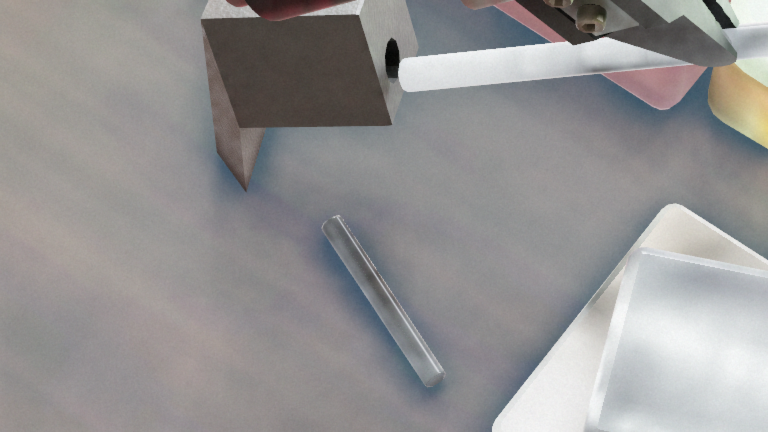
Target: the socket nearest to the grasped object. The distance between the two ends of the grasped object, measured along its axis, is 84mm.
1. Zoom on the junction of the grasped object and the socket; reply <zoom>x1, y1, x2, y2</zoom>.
<zoom>340, 0, 620, 280</zoom>
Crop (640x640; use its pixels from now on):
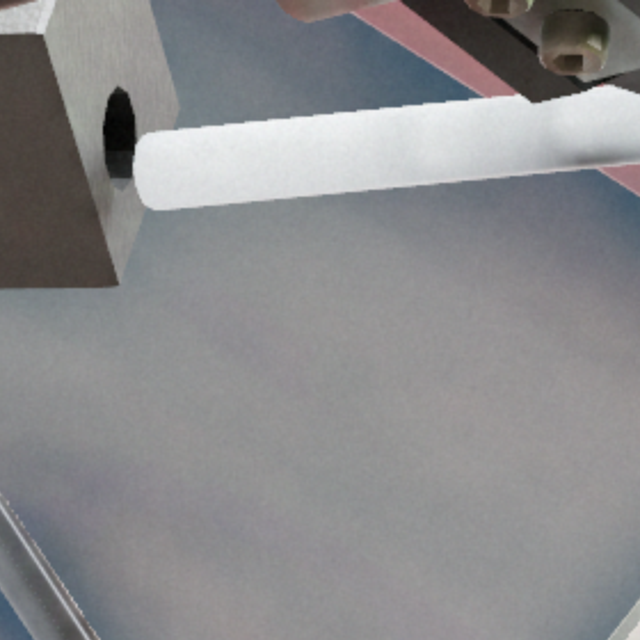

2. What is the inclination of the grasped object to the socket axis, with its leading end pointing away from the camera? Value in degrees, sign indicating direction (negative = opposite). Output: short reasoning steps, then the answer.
If it were straight, the grasped object would be seen about 71° from end-on
It's seen about 69° from end-on
Its back end leans 71 - 69 = 2° closer to the camera, so its leading end points farther from the camera
Answer: 2

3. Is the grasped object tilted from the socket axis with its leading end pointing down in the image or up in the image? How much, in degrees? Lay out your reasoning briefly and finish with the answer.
Leading end at (144, 172)
30 mm back along its center line: (481, 139)
If it were straight, that would be at (486, 165)
The difference has a component of 26.6 px up in the image
At about 12.08 px/mm, that's 26.6 / 12.08 = 2.2 mm
Its back end leans asin(2.2 / 30) = 4° that way, so its leading end points down in the image
Answer: Down, 4 deg

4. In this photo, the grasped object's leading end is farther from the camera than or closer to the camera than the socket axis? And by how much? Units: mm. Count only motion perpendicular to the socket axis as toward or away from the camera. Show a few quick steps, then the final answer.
Leading end at (144, 172), socket at (120, 138)
Gap along the axis ≈ 3.7 mm
Pushed straight in, it lands at (102, 173)
Its miss has a component of 18.4 px closer to the camera
Scale that way ≈ 3.8 px/mm
Offset = 18.4 / 3.8 = 4.8 mm
Answer: Closer, 4.8 mm
